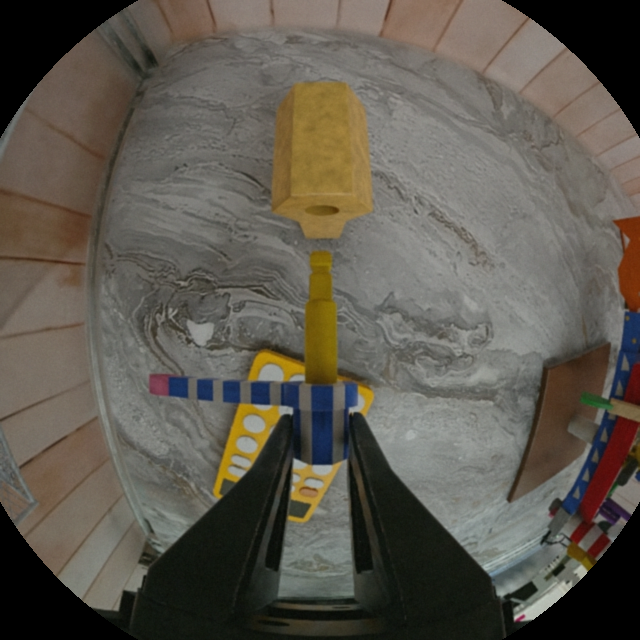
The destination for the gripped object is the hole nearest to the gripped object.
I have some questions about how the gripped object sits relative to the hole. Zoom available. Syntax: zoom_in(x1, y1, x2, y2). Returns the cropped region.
zoom_in(200, 160, 410, 370)
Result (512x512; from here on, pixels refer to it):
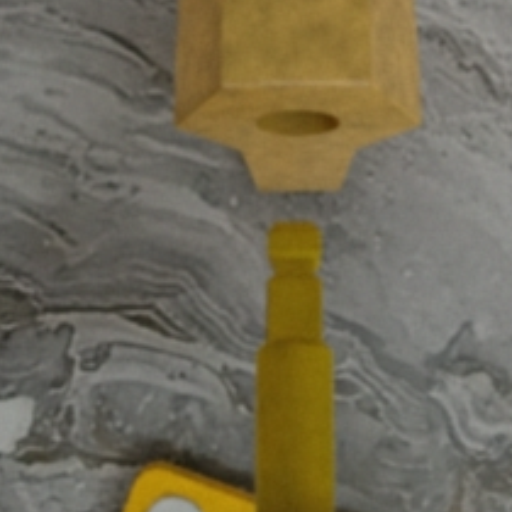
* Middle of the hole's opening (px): (297, 123)
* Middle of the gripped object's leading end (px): (294, 228)
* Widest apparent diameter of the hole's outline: 85 px
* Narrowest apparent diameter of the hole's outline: 26 px
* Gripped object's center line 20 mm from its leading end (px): (294, 346)
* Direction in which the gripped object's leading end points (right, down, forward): [0.00, -0.99, 0.16]
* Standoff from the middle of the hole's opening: 19.5 mm
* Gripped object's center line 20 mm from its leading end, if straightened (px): (295, 349)
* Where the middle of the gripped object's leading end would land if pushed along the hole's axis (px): (293, 116)
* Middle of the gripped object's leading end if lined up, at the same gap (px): (298, 231)
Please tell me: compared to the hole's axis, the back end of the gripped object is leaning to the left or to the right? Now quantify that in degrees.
0 degrees
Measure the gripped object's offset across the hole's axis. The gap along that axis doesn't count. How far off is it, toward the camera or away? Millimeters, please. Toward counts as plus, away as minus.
+3.8 mm
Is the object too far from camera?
No
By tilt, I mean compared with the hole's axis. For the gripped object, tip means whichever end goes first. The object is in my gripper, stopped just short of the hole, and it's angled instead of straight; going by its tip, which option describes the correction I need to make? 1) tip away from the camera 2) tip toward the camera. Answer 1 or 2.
2
